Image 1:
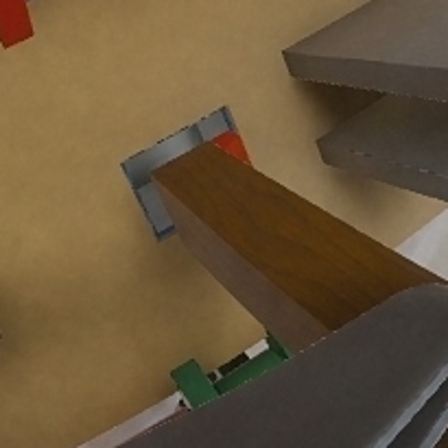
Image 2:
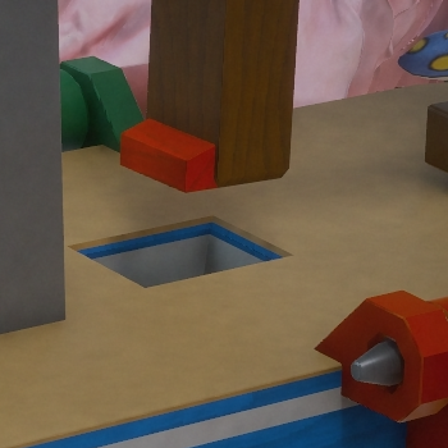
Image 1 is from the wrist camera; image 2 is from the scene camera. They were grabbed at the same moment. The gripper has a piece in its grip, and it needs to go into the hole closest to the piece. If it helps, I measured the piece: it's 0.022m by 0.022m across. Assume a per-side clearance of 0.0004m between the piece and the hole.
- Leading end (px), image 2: [201, 171]
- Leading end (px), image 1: [205, 186]
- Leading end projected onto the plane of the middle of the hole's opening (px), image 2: [199, 251]
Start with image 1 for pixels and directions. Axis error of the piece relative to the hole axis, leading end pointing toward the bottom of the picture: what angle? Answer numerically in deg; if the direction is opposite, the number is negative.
-2.5
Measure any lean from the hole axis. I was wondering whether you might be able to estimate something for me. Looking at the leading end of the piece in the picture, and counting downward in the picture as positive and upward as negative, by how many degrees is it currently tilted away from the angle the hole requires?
-2.5°
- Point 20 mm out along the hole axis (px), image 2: [183, 143]
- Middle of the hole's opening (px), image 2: [180, 250]
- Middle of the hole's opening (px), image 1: [192, 174]
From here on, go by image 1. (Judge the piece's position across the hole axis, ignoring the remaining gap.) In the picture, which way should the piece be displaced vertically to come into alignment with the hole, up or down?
Down
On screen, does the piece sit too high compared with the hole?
Yes
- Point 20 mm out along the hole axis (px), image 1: [226, 194]
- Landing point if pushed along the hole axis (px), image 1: [181, 171]
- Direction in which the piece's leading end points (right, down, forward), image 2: [-0.04, 0.95, 0.31]
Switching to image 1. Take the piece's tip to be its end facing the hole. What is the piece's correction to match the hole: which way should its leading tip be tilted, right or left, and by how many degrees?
Left, 1.8 degrees
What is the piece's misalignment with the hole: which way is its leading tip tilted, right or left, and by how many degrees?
Right, 1.8 degrees
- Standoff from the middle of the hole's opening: 15.0 mm
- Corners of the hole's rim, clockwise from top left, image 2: [69, 246], [212, 216], [292, 255], [145, 287]
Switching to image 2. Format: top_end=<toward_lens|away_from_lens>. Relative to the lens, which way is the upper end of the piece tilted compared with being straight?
top_end=away_from_lens
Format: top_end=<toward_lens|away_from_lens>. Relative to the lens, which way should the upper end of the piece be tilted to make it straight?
top_end=toward_lens
